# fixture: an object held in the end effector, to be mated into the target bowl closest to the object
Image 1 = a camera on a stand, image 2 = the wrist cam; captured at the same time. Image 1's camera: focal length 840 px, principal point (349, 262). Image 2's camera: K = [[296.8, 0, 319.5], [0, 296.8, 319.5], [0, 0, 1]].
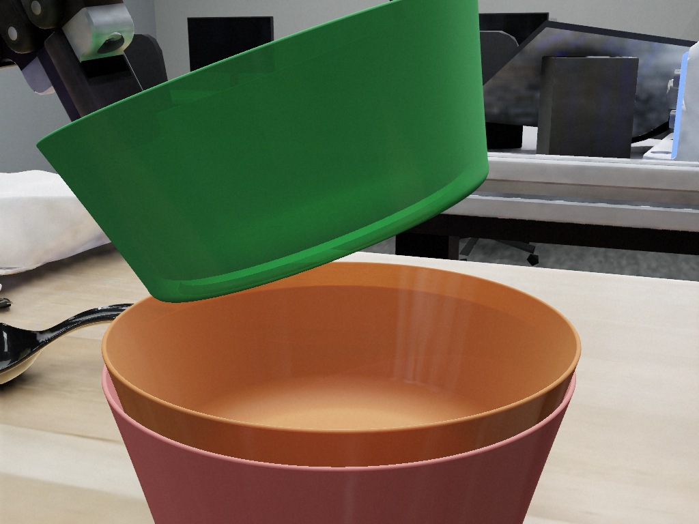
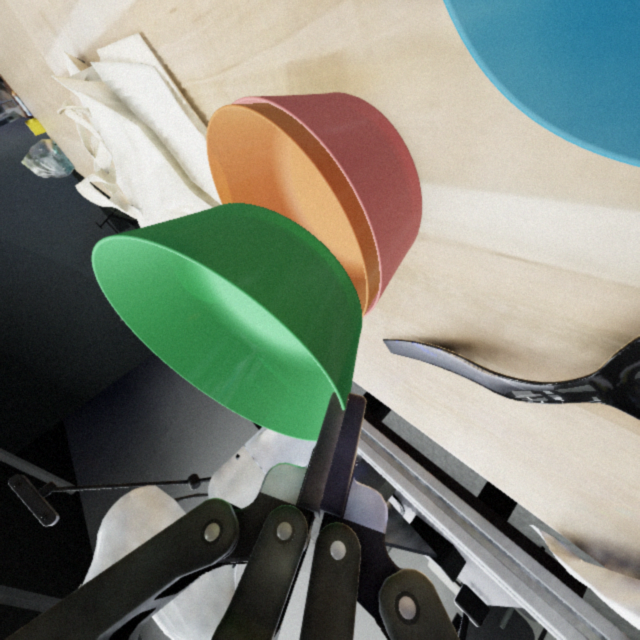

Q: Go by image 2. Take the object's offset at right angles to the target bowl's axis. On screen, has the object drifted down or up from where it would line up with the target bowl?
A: Down

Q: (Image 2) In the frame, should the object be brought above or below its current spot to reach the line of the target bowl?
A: Above

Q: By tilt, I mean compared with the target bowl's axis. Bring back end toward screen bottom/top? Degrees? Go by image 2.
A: Toward screen top, 9°

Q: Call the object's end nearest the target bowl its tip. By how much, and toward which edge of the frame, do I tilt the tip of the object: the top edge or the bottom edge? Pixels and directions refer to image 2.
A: 9° toward the bottom edge

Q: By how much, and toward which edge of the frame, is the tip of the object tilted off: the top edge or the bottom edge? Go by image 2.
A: 9° toward the top edge

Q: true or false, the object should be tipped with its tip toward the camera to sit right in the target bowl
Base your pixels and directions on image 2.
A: true

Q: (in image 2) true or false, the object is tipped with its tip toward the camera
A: false

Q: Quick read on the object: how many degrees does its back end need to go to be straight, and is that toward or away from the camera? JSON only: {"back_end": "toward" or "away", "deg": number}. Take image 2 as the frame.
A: {"back_end": "away", "deg": 18}
